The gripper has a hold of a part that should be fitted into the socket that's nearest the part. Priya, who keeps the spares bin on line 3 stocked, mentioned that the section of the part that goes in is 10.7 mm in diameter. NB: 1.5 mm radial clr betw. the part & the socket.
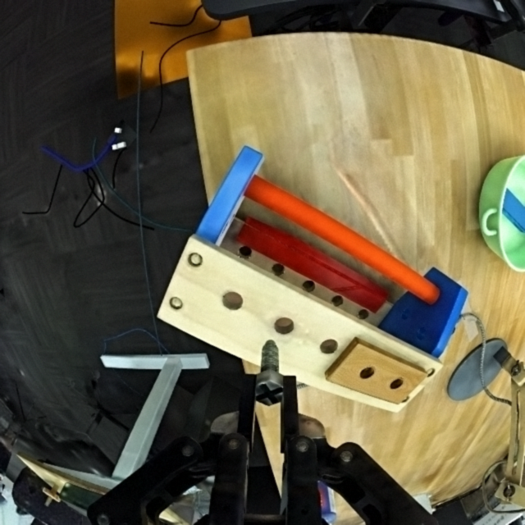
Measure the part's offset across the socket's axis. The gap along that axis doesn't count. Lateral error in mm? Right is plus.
-10.0 mm

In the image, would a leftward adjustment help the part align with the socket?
No

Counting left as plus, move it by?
-10.0 mm

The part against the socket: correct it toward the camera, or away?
toward the camera

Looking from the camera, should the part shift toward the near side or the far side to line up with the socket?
Near side

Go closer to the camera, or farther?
Closer.

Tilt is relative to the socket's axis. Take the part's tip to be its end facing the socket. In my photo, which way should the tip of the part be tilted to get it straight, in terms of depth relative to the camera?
Toward the camera
